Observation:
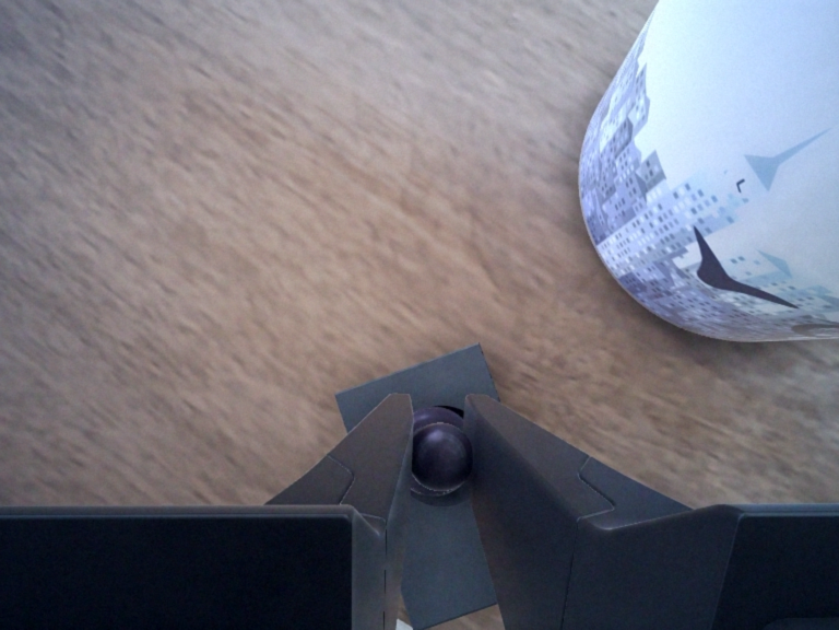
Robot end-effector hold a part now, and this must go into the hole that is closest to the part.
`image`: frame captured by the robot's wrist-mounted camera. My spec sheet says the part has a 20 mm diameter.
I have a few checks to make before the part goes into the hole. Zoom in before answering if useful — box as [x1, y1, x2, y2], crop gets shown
[340, 320, 580, 560]
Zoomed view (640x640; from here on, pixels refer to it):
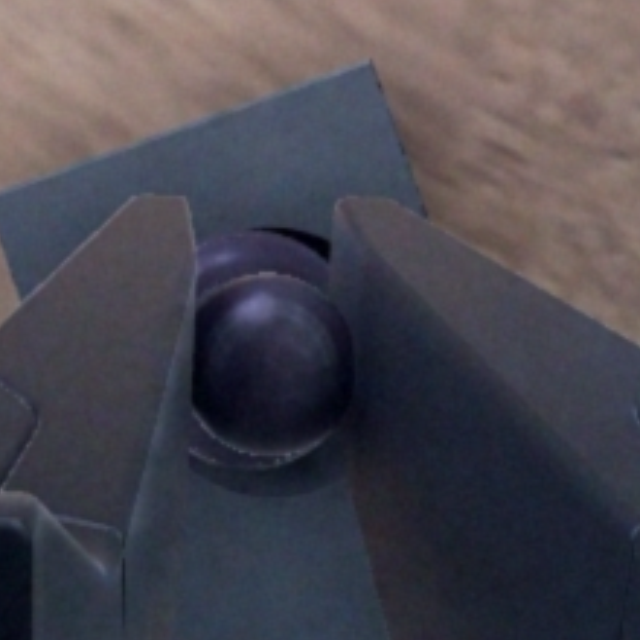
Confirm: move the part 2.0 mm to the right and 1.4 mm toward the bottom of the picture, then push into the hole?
No. Tilt the part's rear end 4.3° to the left and 6.7° toward the bottom of the picture, pivoting on its leading end. Then make that move, and guide it straight in.
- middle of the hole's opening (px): (271, 361)
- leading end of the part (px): (247, 347)
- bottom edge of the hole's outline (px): (271, 497)
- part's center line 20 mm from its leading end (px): (263, 359)
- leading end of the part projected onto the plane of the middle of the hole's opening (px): (248, 344)
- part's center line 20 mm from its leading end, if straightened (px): (242, 392)
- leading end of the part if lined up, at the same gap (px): (271, 364)
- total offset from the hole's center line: 2.4 mm
